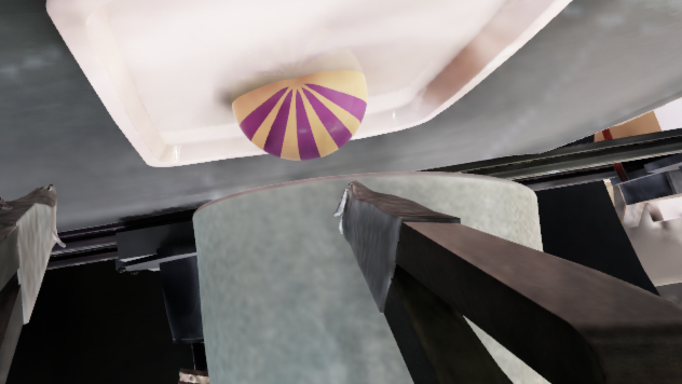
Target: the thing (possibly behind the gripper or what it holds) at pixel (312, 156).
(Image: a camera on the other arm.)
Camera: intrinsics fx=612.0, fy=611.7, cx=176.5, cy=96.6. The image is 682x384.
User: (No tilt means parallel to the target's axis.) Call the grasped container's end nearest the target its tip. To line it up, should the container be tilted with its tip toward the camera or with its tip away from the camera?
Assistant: Tilt it 5° with its tip toward the camera.
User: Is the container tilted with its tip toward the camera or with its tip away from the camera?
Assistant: It's tilted 5° with its tip away from the camera.
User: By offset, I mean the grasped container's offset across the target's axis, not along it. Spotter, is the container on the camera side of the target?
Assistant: Yes
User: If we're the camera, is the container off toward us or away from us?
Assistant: toward us
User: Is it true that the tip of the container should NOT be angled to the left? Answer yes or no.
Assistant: no
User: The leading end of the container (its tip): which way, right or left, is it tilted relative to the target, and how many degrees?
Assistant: Right, 7°
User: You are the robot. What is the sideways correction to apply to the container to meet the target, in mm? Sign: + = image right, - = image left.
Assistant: -11 mm
